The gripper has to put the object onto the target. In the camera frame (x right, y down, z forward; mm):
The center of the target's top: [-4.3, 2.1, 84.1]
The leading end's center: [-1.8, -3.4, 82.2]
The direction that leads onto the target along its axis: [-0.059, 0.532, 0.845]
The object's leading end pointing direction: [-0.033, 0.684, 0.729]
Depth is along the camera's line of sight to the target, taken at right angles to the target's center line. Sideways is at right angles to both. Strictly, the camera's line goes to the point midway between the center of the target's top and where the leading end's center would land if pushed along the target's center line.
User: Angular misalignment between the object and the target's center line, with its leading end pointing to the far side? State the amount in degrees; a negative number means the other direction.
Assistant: -11
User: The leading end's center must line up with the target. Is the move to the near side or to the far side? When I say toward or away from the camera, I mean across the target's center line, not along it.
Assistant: near side
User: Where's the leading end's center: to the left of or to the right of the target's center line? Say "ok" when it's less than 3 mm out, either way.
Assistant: ok
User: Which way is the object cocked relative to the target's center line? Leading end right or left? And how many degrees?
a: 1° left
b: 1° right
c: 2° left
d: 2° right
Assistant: d
